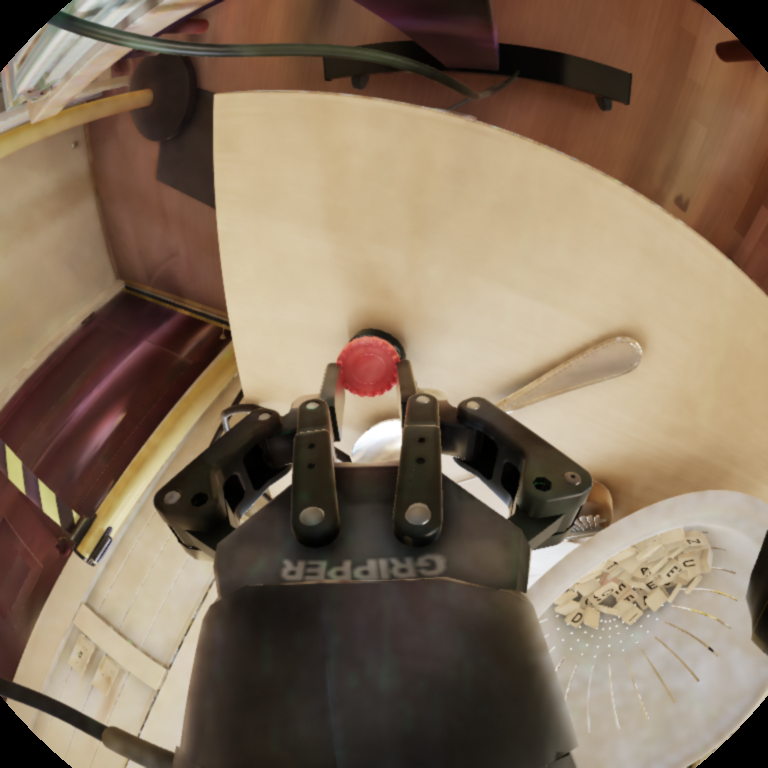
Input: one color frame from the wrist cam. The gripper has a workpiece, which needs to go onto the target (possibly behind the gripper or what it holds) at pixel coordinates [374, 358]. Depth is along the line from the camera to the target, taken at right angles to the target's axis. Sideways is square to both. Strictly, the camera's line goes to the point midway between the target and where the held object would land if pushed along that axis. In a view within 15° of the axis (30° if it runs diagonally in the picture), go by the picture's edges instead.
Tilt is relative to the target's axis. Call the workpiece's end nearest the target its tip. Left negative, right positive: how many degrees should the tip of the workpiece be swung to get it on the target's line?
13°
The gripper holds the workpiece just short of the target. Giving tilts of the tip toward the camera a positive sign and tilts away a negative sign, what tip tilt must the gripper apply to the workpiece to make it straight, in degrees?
+23°
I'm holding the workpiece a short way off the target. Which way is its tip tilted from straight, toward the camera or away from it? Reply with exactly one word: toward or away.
away
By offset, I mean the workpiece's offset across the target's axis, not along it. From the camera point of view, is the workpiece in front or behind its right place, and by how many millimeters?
In front, 3.6 mm
